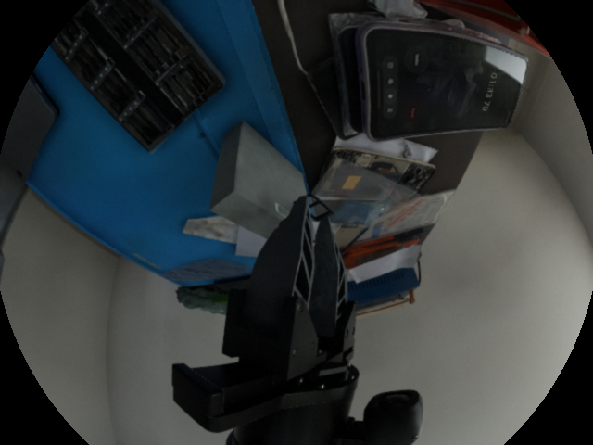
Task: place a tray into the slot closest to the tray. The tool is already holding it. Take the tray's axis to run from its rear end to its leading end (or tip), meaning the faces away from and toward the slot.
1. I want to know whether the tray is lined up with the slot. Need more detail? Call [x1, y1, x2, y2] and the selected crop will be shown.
[250, 170, 360, 280]
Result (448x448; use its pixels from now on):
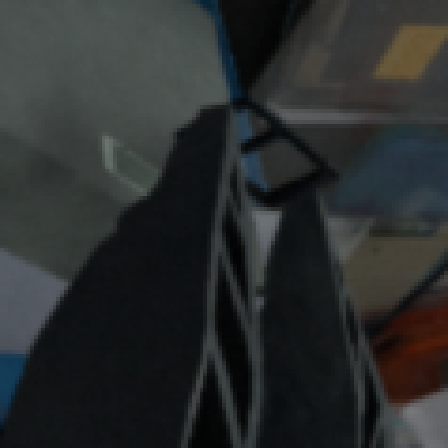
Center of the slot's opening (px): (178, 199)
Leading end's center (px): (223, 175)
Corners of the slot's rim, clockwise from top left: (111, 141), (231, 223), (236, 251), (114, 172)
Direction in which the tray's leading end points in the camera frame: [-0.81, 0.38, 0.44]
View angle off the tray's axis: 67°
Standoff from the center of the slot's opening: 12.8 mm
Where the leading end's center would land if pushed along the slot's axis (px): (160, 208)
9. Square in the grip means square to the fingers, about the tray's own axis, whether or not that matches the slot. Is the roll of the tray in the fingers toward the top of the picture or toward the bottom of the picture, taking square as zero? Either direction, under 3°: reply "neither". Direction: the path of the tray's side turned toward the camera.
neither
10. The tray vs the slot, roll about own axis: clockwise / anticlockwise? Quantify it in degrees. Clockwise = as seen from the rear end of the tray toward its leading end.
4° anticlockwise
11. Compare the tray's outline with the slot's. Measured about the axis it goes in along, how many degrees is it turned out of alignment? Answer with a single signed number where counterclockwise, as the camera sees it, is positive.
+4 degrees
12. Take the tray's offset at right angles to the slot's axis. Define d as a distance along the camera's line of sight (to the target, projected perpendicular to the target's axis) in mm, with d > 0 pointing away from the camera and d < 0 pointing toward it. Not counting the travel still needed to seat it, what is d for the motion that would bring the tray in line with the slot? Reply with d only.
7.5
